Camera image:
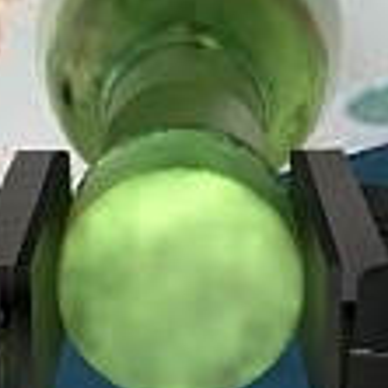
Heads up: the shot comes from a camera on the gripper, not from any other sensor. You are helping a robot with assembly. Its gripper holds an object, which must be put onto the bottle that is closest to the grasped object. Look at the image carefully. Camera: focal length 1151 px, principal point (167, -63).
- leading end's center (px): (181, 233)
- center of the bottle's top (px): (183, 159)
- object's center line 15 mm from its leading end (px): (180, 281)
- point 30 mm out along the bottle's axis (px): (180, 257)
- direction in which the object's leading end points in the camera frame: [0.02, -0.13, 0.99]
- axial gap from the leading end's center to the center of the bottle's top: 23.4 mm
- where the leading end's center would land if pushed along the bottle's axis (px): (184, 160)
